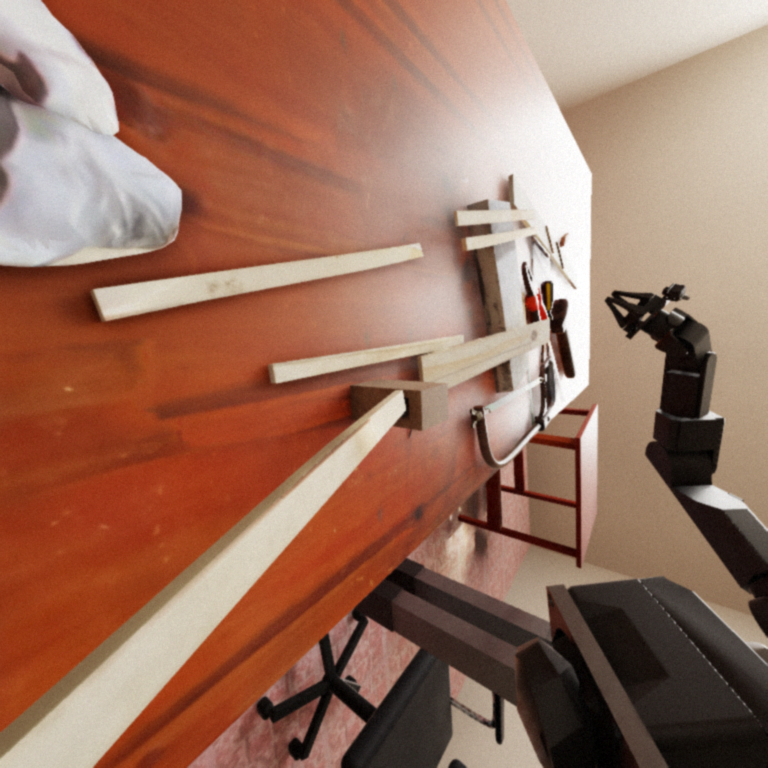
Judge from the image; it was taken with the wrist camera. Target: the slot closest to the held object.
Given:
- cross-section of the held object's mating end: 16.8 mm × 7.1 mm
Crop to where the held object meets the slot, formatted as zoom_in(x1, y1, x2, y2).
zoom_in(320, 340, 430, 450)
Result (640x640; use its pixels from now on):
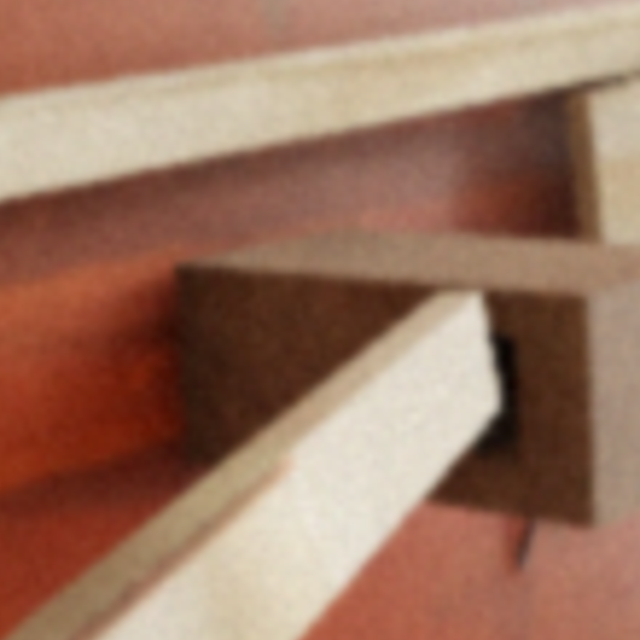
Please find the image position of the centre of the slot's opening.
[492, 397]
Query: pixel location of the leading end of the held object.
[470, 349]
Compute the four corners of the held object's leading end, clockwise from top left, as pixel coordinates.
[437, 290], [483, 287], [503, 408], [457, 409]
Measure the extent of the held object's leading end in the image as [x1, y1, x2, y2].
[437, 287, 503, 409]
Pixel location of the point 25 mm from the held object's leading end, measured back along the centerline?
[402, 417]
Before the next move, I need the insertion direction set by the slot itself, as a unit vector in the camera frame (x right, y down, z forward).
[0.63, -0.14, 0.77]
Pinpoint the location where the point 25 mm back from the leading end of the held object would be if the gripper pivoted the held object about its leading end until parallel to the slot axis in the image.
[347, 386]
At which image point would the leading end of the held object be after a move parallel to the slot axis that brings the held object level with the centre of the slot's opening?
[535, 330]
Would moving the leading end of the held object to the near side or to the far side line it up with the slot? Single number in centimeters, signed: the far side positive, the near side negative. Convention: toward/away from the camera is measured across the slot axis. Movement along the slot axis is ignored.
1.05
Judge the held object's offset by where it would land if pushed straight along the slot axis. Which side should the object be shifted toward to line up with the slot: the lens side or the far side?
the far side
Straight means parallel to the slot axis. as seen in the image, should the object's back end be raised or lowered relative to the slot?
it should be raised.
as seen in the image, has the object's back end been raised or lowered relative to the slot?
it's been lowered.
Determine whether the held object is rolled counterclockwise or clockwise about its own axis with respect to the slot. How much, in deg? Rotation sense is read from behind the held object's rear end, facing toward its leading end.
3 degrees counterclockwise
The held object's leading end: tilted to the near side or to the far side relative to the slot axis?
Far side
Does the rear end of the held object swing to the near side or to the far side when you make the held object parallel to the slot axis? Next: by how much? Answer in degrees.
13 degrees to the far side
